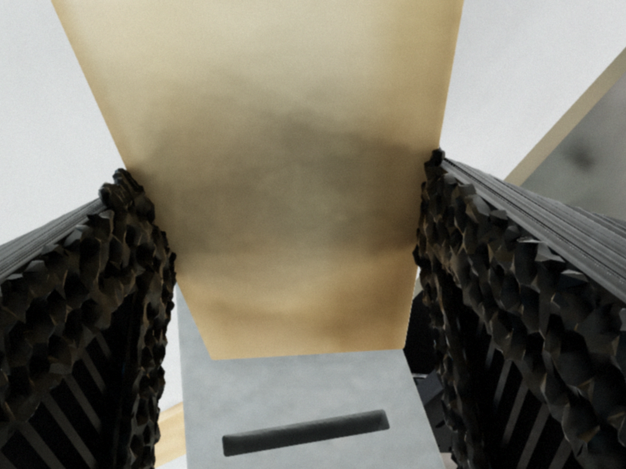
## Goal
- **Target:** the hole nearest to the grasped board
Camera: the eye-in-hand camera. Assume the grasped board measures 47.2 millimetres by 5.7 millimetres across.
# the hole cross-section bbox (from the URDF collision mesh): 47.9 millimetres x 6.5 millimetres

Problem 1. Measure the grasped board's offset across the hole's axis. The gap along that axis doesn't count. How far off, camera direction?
7.0 mm too far from the camera.

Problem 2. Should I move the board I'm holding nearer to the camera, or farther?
I should move it nearer.

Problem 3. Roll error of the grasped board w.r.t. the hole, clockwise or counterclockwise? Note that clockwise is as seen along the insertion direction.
clockwise

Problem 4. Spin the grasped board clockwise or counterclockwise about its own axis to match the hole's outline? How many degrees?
counterclockwise, 9°

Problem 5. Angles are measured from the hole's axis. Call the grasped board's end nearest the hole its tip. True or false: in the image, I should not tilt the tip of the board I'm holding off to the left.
False

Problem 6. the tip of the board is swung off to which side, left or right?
right

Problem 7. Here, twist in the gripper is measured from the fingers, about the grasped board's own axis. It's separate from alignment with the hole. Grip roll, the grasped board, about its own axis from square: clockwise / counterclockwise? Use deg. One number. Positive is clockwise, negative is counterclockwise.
0

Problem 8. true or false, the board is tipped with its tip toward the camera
false

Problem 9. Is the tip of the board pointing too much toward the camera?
No

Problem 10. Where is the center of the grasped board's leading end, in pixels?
[306, 345]

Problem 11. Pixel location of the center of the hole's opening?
[306, 432]

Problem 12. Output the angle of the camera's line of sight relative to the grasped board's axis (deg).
29°

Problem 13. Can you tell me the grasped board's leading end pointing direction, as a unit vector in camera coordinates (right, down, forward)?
[0.09, 0.55, 0.83]

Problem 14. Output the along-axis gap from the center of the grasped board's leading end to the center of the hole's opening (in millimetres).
34.0 mm

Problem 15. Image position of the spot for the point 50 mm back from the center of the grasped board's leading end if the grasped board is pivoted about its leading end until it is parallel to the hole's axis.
[312, 186]

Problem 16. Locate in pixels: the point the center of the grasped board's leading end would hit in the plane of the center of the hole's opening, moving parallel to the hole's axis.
[303, 410]
